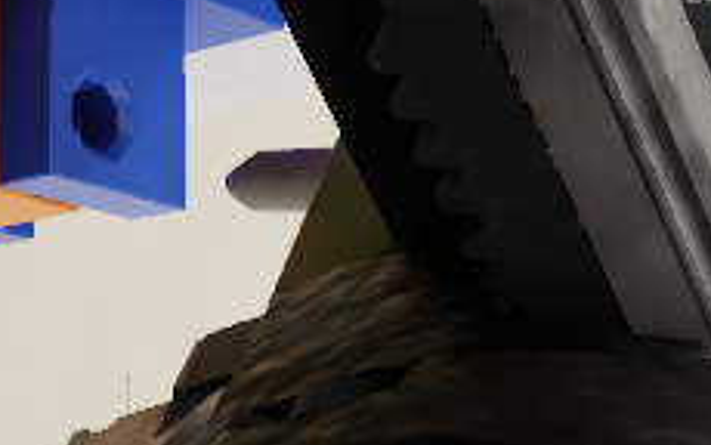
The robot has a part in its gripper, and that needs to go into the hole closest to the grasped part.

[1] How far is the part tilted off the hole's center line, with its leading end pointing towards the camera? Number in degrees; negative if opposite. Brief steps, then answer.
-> If it were straight, the part would be seen about 53° from end-on
It's seen about 37° from end-on
Its back end leans 53 - 37 = 16° closer to the camera, so its leading end points farther from the camera
Answer: -16
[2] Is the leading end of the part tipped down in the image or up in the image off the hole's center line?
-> Up
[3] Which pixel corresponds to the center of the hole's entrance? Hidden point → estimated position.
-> (103,114)
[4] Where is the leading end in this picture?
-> (233,183)
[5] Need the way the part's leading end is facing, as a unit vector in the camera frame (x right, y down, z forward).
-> [-0.56, -0.03, 0.83]
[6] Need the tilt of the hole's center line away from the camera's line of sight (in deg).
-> 50°
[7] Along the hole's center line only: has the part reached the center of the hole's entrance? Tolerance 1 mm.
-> No
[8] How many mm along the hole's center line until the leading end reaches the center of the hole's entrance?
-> 14.1 mm
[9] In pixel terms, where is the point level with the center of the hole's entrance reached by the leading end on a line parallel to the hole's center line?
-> (128,204)
